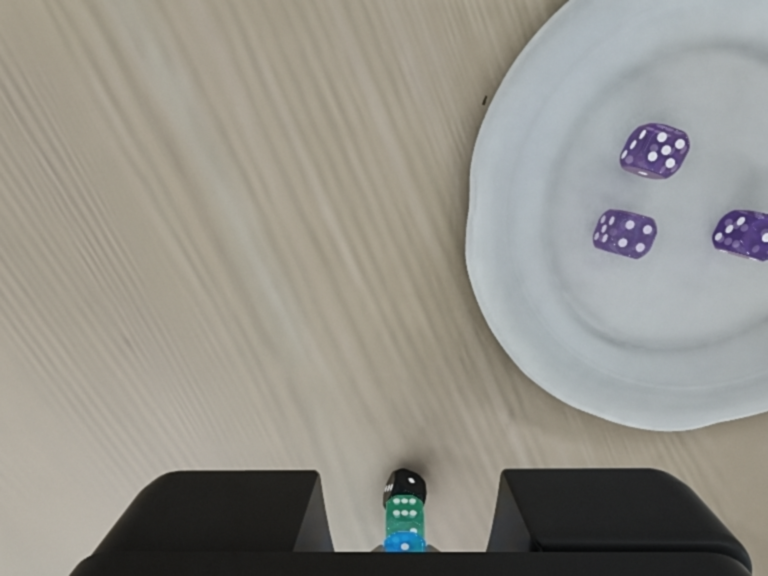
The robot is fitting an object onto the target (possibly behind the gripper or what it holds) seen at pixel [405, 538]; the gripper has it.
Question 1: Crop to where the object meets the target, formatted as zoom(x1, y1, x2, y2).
zoom(360, 476, 460, 576)
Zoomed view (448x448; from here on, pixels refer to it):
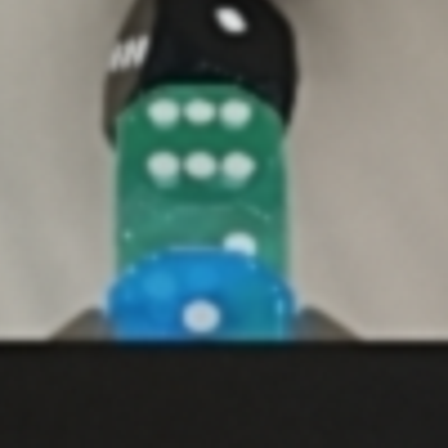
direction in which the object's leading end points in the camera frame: [0.03, -0.22, 0.97]
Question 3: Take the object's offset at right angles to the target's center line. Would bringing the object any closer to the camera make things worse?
Yes
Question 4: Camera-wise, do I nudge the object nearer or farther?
farther
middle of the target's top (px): [202, 278]
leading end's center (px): [200, 317]
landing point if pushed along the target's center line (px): [198, 259]
